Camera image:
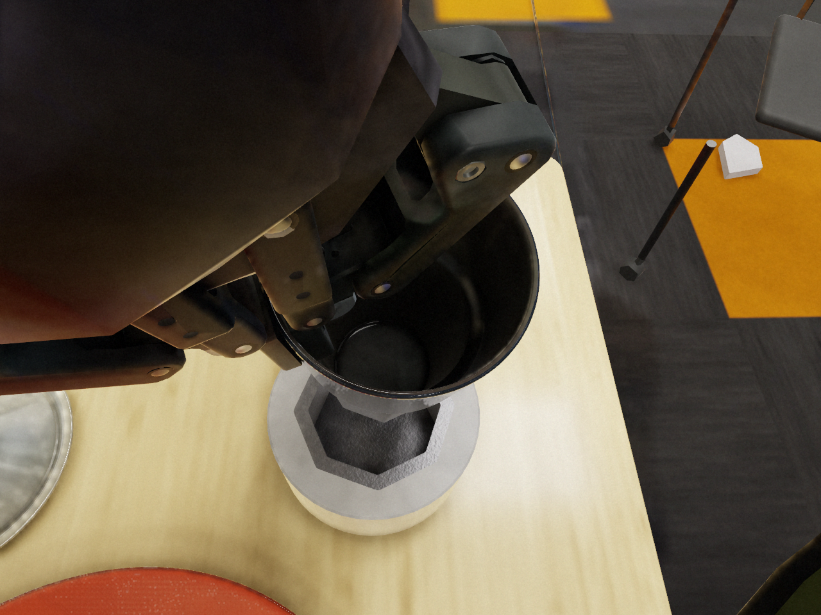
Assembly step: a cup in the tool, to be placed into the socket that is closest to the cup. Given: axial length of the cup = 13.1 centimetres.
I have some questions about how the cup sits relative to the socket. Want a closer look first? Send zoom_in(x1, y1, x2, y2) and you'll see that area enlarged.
zoom_in(120, 70, 620, 570)
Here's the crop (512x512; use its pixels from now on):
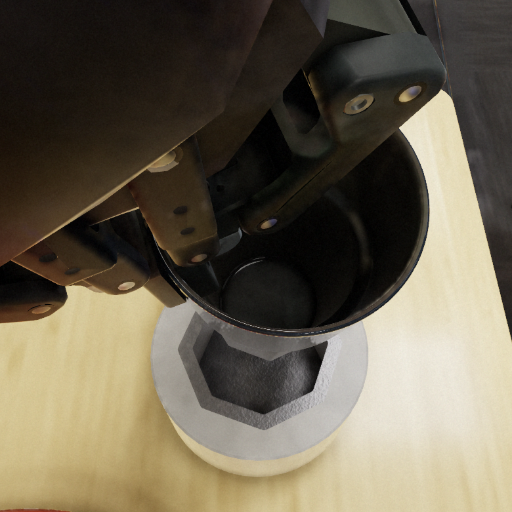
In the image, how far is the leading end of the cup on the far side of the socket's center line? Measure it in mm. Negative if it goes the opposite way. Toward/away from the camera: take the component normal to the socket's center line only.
19
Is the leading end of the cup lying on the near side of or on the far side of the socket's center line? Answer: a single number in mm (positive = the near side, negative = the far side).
-19
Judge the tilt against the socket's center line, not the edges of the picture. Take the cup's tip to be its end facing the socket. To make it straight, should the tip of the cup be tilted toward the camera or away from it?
The tip should be tilted 11° toward the camera.
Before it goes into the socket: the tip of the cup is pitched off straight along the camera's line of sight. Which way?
Away from the lens
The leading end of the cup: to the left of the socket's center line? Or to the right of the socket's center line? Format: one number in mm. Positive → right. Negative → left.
2
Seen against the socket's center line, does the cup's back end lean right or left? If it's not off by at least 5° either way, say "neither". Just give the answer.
neither
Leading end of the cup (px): (267, 304)
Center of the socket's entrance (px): (261, 345)
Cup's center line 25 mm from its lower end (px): (270, 291)
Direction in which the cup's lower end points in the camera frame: [-0.10, 0.33, 0.94]
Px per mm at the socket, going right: 2.1
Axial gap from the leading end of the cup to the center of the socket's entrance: 5 mm
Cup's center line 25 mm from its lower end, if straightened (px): (269, 281)
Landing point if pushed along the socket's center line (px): (267, 309)
